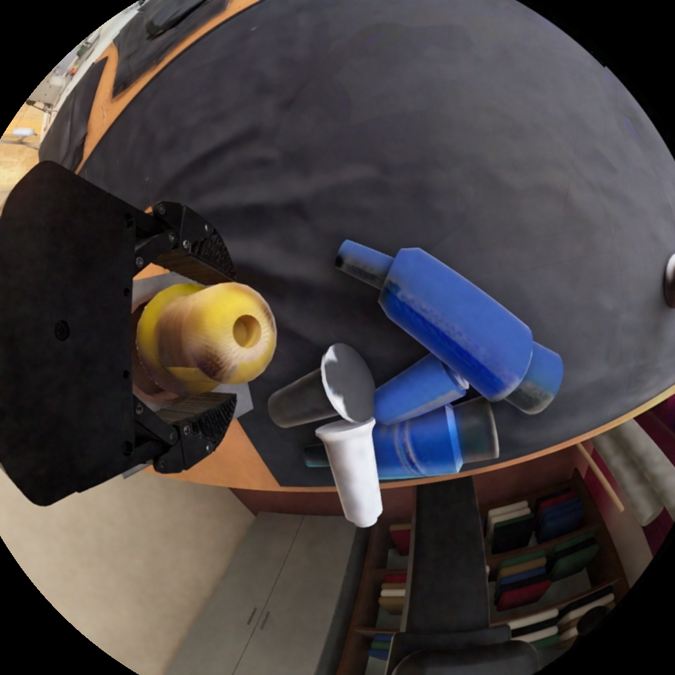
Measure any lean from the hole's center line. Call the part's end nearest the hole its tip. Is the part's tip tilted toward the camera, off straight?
No.

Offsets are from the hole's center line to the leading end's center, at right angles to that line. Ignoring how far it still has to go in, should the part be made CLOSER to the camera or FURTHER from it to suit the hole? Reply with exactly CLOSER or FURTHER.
CLOSER

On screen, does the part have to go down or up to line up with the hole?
Down
